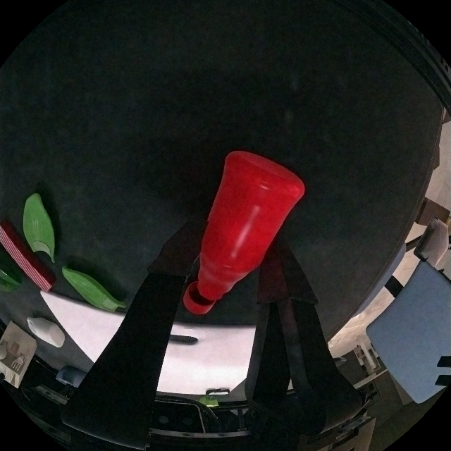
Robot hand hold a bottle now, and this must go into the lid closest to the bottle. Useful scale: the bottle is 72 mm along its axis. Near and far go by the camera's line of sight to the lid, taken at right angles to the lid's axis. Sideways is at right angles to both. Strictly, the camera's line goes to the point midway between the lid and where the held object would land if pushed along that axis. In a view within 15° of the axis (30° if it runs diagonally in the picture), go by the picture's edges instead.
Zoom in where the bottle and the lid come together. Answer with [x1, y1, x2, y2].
[130, 200, 290, 360]
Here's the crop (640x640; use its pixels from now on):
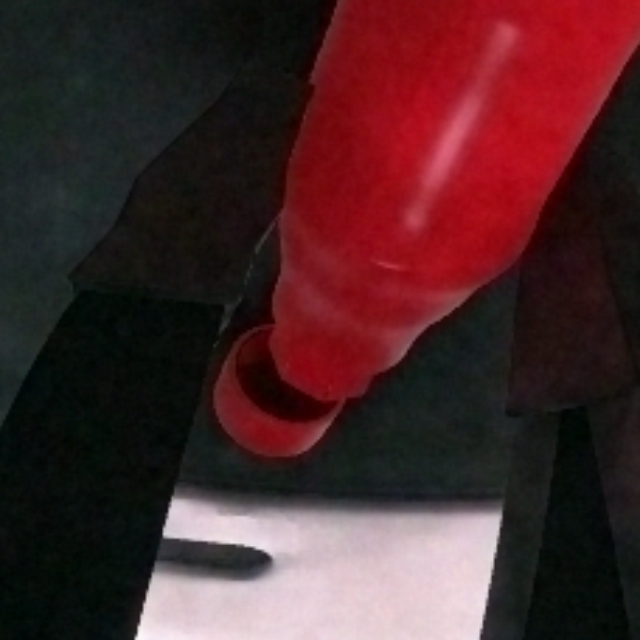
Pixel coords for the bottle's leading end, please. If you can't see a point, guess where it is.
[323, 355]
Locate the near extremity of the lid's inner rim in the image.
[266, 410]
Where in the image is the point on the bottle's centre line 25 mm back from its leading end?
[383, 233]
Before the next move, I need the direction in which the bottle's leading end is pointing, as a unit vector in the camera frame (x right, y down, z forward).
[-0.33, 0.79, 0.52]
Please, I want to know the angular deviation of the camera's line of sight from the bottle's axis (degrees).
39°
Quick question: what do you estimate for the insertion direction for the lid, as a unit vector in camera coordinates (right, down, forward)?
[-0.38, 0.76, 0.53]
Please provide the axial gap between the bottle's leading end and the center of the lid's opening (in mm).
17.8 mm
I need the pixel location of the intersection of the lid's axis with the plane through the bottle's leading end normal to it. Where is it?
[325, 310]
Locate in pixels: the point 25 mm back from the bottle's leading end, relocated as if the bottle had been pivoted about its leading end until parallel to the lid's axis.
[394, 239]
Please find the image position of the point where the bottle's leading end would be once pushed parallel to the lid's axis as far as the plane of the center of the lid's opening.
[286, 414]
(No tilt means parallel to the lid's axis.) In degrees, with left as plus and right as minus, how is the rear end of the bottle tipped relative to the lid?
+3°
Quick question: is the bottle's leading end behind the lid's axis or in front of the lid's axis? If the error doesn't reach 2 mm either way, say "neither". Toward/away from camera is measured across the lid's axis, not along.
In front
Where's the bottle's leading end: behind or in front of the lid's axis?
In front
